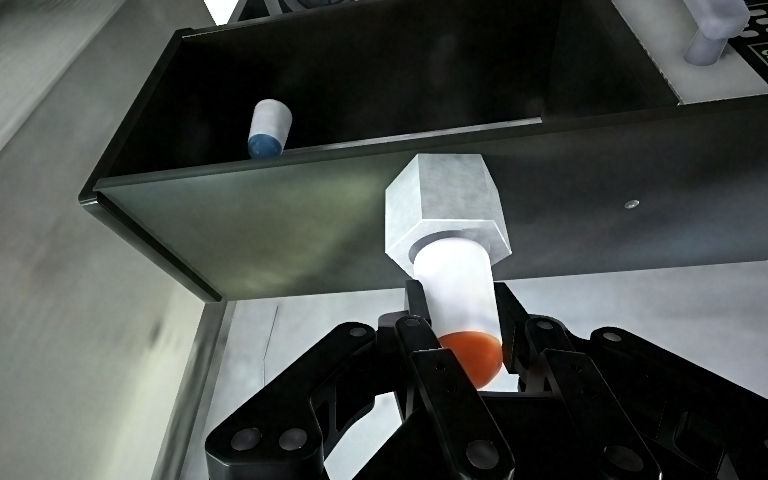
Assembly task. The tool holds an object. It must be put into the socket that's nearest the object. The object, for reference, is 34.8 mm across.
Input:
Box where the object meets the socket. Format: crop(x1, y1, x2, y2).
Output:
crop(340, 180, 590, 430)
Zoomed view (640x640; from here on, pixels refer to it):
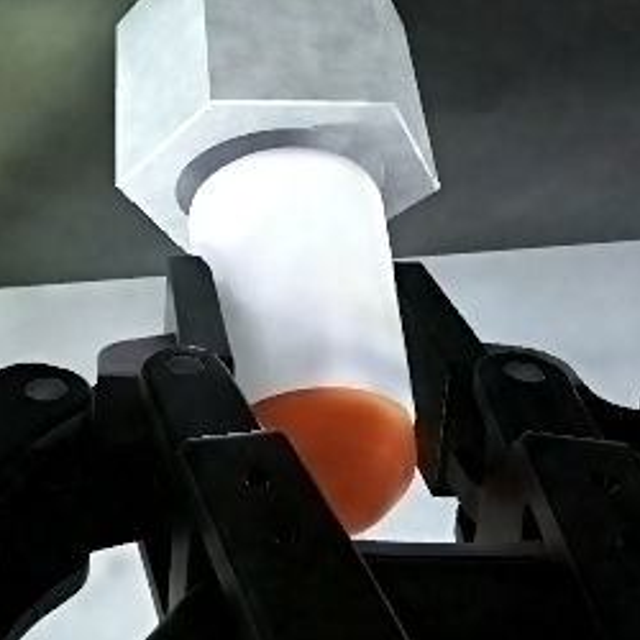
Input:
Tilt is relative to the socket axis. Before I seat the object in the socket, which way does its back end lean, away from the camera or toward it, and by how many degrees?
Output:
Toward the camera, by 8 degrees.
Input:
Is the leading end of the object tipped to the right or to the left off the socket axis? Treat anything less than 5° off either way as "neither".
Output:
neither
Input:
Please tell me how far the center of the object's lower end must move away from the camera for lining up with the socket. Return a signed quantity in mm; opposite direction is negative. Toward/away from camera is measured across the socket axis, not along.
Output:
5.0
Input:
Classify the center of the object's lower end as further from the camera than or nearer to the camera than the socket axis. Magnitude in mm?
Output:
Nearer, 5.0 mm
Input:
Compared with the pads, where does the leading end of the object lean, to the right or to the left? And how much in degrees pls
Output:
0°
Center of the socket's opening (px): (278, 188)
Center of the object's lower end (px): (282, 203)
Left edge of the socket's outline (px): (175, 199)
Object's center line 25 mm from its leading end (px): (299, 318)
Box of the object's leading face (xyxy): [191, 141, 374, 257]
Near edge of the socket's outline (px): (271, 129)
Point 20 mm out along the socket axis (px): (288, 282)
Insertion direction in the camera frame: [0.00, -0.83, 0.56]
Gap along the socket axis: 6.3 mm
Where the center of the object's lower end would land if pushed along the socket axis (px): (279, 174)
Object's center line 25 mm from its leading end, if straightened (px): (296, 329)
